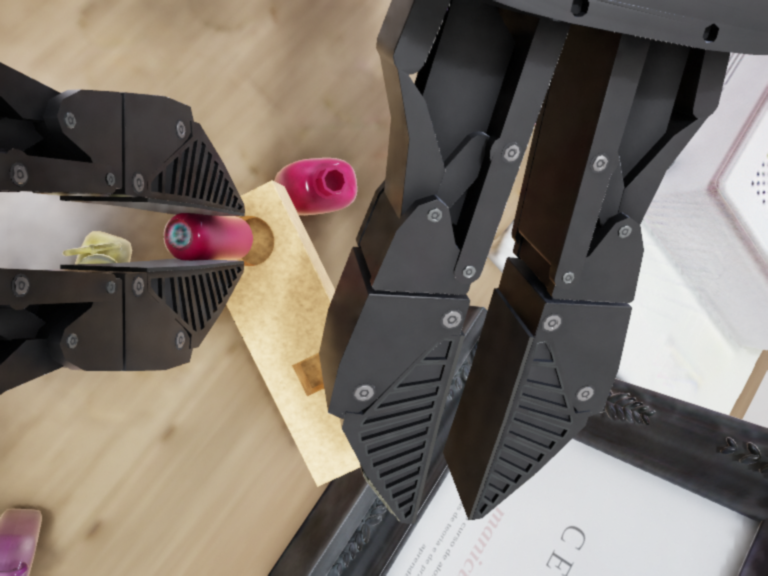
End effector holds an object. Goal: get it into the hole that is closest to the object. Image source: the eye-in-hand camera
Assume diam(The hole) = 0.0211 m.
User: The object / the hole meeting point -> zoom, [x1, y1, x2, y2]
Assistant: [160, 170, 300, 310]
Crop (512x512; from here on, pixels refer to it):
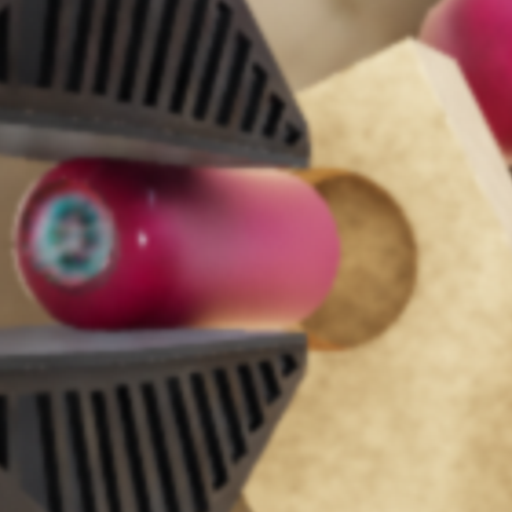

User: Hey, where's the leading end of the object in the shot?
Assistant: (269, 249)

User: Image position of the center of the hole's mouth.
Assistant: (326, 260)

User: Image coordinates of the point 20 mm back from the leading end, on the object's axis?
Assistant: (170, 246)

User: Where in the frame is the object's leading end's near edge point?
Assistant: (342, 252)

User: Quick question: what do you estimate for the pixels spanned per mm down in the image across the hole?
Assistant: 8.7

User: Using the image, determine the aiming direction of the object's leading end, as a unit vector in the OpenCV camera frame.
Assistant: [0.25, -0.07, 0.97]

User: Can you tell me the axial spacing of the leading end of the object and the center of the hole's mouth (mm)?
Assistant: 5.4

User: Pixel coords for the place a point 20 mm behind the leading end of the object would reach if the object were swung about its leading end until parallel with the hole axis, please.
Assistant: (211, 247)

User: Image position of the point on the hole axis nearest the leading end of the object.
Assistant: (313, 259)

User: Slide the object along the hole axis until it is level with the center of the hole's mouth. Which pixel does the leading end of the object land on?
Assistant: (283, 250)

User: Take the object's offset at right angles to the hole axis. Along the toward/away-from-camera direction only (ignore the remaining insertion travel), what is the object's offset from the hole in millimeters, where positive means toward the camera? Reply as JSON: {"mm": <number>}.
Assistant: {"mm": -5.0}

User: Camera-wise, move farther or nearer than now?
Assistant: Nearer

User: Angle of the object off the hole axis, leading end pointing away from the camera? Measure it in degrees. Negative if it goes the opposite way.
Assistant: -13

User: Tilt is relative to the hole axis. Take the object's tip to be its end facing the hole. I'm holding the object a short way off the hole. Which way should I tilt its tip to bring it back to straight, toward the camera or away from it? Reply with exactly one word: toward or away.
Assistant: away
